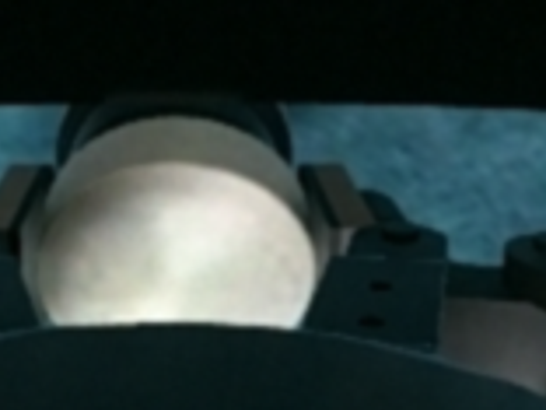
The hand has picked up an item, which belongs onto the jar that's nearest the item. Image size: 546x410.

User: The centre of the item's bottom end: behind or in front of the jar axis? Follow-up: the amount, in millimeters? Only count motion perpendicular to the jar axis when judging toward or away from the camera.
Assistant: 2.0 mm in front
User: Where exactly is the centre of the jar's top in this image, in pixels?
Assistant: (172, 205)
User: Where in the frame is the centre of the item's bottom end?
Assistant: (176, 228)
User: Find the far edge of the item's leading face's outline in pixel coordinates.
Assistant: (174, 326)
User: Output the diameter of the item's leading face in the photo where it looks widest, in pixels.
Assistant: 265
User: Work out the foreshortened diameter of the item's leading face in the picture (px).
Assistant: 211
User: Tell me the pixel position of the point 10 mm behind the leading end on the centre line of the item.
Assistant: (176, 269)
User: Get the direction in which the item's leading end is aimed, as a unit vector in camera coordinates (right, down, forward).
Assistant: [-0.02, -0.44, 0.90]
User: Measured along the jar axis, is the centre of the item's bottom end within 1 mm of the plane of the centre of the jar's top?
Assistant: No
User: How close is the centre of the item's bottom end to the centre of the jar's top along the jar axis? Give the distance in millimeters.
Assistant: 8.8 mm
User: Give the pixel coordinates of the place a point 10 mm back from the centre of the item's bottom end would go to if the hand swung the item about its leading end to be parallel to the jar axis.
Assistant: (175, 268)
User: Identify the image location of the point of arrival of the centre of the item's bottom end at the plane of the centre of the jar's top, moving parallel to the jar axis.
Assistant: (176, 195)
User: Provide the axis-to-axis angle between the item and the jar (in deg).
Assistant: 1
